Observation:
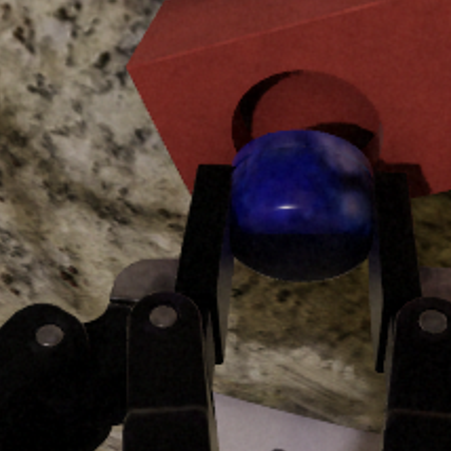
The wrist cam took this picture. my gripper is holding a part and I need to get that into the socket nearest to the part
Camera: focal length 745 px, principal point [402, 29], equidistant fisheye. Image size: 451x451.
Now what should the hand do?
Tilt the part's back end 4 degrees left and 13 degrees toward the camera, pivoting on its leading end. Shift the part 3.6 mm toward the camera. Then guide it straight in.
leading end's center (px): [301, 176]
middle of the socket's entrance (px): [306, 136]
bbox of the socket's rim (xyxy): [231, 70, 382, 194]
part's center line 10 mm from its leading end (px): [300, 214]
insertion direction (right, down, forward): [-0.03, -0.45, 0.89]
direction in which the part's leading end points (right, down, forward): [-0.06, -0.65, 0.76]
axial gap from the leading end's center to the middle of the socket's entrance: 10.1 mm
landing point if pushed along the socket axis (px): [305, 149]
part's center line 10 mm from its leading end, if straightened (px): [297, 206]
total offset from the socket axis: 3.6 mm
